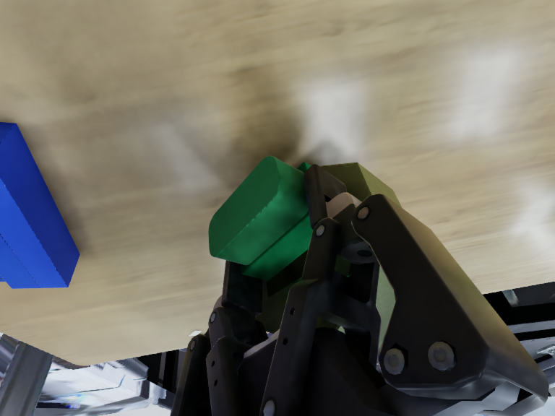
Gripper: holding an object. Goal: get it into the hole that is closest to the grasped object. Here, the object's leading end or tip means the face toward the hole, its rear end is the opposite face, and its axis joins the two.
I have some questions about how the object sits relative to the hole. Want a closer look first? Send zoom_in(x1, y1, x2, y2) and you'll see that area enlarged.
zoom_in(210, 100, 410, 300)
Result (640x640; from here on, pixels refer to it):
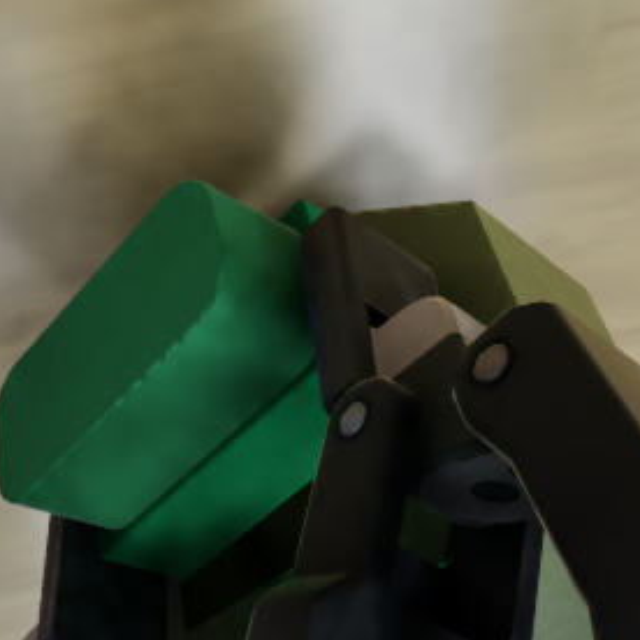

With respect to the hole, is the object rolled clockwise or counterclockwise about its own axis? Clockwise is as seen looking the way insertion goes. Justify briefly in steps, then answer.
Across its leading end, its midline runs from (171, 509) to (408, 304)
Matched to the hole, that would run from (170, 504) to (410, 310)
So it's rolled about 2° counterclockwise
=> counterclockwise

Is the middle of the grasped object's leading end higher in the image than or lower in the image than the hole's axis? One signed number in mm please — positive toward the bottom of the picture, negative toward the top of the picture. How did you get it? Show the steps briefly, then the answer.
Leading end at (279, 416), hole at (297, 471)
Gap along the axis ≈ 5.5 mm
Pushed straight in, it lands at (300, 427)
Its miss has a component of 42.1 px toward the top of the picture
Scale that way ≈ 5.66 px/mm
Offset = 42.1 / 5.66 = 7.4 mm
=> -7.4

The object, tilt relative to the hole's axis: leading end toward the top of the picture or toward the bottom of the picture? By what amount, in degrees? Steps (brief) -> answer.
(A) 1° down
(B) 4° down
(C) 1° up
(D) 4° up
Leading end at (279, 416)
30 mm back along its center line: (141, 364)
If it were straight, that would be at (146, 351)
The difference has a component of 14.1 px toward the bottom of the picture
At about 6.29 px/mm, that's 14.1 / 6.29 = 2.2 mm
Its rear end leans asin(2.2 / 30) = 4° that way, so its leading end points toward the top of the picture
=> D

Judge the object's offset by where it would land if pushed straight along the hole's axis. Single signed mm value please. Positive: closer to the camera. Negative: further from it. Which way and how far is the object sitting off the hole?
-4.2

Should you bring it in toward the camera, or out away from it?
In toward the camera

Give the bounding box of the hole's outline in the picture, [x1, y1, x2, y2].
[169, 298, 470, 634]

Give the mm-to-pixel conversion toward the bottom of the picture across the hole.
5.7

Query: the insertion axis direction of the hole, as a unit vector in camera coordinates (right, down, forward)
[0.74, 0.38, 0.55]

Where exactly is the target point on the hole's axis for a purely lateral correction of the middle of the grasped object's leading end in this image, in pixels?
(274, 461)

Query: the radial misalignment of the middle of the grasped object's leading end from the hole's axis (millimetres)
8.5 mm
